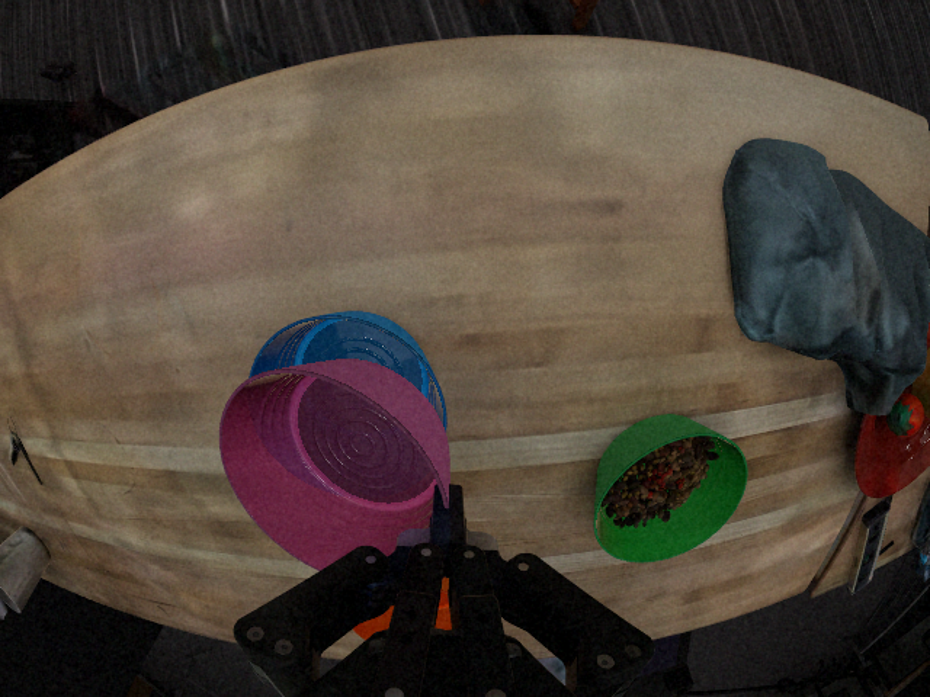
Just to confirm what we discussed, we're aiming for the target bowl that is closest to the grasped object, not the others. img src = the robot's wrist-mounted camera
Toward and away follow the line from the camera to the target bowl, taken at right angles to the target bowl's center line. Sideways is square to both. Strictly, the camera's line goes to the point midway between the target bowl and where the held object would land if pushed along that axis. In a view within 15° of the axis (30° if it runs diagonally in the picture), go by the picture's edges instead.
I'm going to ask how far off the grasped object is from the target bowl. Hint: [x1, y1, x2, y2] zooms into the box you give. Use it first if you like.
[220, 230, 610, 620]
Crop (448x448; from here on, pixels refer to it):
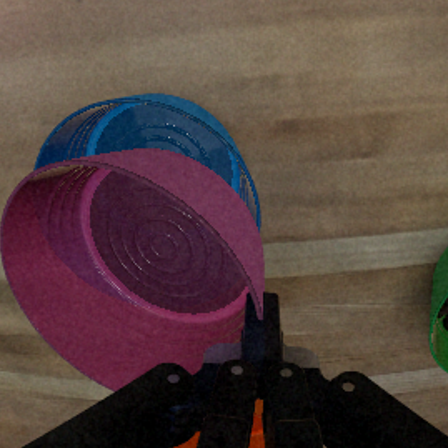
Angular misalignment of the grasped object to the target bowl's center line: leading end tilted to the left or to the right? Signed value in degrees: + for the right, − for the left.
12
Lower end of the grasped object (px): (166, 241)
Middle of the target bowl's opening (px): (141, 215)
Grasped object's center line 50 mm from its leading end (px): (115, 305)
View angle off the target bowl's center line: 35°
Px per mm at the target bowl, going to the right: 2.0
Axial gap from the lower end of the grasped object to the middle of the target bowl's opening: 13.9 mm
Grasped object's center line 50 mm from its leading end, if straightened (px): (141, 312)
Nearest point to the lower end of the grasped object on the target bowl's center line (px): (133, 230)
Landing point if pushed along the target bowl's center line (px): (172, 226)
